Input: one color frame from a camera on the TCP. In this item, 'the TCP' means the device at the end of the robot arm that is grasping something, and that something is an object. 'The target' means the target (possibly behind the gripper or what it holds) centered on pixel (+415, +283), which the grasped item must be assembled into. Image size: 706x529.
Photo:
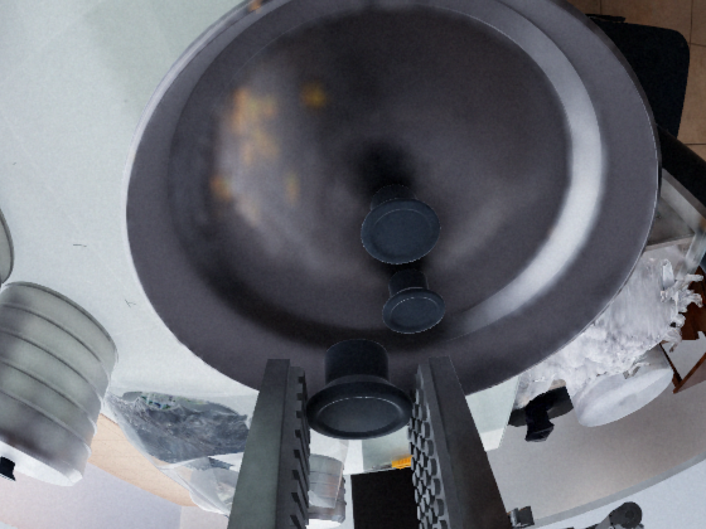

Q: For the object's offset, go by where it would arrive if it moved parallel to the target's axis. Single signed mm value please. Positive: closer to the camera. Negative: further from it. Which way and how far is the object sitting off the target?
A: -5.0

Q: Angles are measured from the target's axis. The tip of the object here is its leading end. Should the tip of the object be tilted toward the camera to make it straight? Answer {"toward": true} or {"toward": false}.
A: {"toward": true}

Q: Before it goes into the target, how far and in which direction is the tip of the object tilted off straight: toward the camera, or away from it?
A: 3° away from the camera

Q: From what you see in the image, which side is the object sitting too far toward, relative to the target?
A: The left
